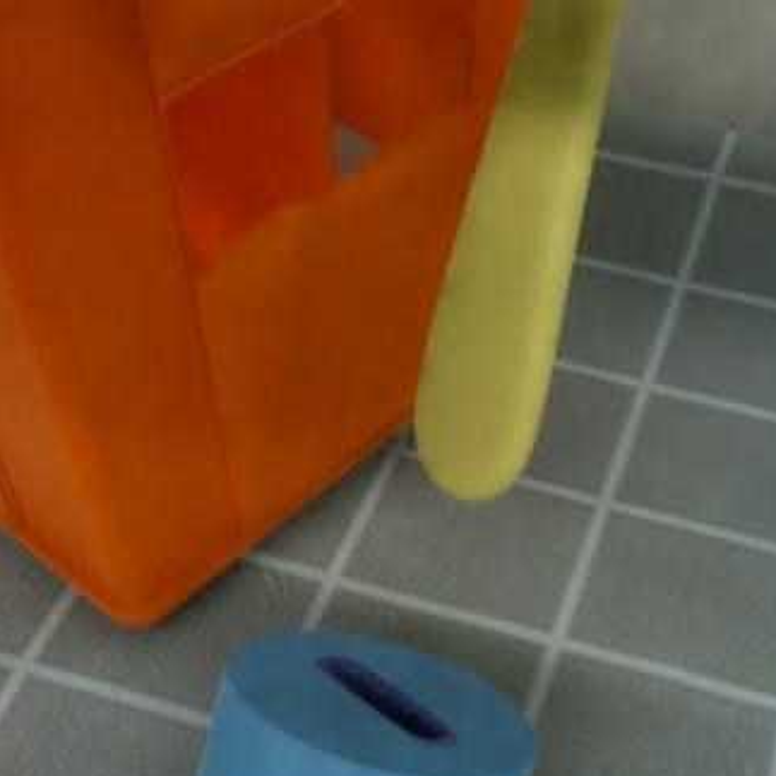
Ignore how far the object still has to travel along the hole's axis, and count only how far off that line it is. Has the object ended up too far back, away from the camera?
Yes
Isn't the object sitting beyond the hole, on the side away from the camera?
Yes
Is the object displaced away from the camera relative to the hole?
Yes
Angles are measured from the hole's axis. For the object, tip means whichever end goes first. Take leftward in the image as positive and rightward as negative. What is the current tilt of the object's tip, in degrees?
-3°
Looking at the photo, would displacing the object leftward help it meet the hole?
Yes
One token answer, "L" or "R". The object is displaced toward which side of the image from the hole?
R
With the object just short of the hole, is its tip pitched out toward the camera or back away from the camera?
Back away from the camera
